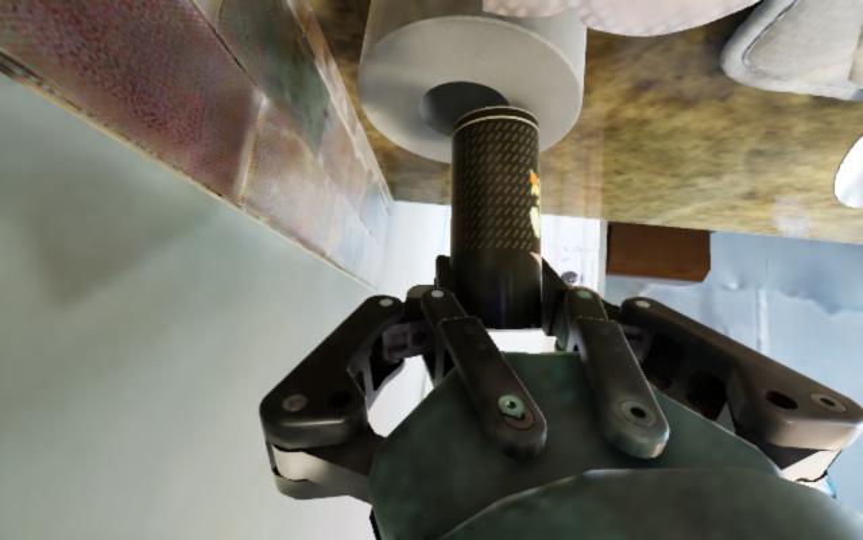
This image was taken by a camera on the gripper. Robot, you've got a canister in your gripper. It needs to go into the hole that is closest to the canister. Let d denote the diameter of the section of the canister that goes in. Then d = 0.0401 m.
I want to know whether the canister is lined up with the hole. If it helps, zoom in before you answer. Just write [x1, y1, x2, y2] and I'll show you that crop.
[250, 20, 660, 430]
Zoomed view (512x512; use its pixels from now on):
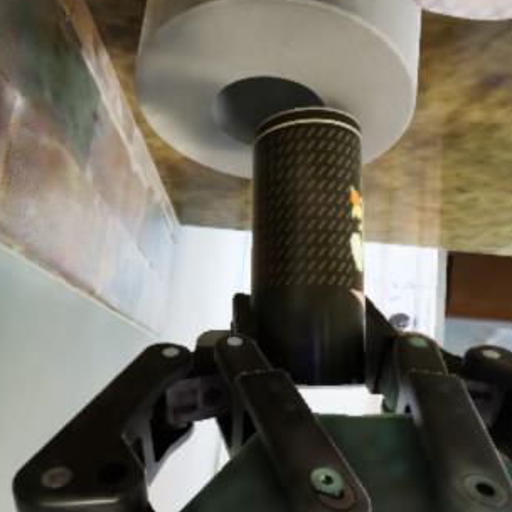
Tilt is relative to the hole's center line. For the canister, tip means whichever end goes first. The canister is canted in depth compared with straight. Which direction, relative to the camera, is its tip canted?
Toward the camera
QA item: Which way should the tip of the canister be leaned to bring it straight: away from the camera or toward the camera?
The tip should be leaned 4° away from the camera.
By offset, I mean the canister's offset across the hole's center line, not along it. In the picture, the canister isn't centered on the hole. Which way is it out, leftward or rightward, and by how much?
Rightward, 14.1 mm
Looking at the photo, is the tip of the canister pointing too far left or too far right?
It's pointing too far left.
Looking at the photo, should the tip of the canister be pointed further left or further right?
It should be pointed further right.
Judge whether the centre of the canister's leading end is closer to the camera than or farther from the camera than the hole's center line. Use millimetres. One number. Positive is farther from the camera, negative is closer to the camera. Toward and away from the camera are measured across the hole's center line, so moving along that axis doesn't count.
+5.8
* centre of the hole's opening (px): (269, 117)
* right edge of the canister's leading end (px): (360, 134)
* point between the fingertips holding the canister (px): (297, 315)
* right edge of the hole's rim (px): (327, 121)
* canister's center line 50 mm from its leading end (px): (307, 268)
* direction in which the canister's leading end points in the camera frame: [0.01, -0.99, 0.11]
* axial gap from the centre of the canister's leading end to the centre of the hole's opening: 2.9 mm
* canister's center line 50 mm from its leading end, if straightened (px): (292, 265)
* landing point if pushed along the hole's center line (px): (306, 129)
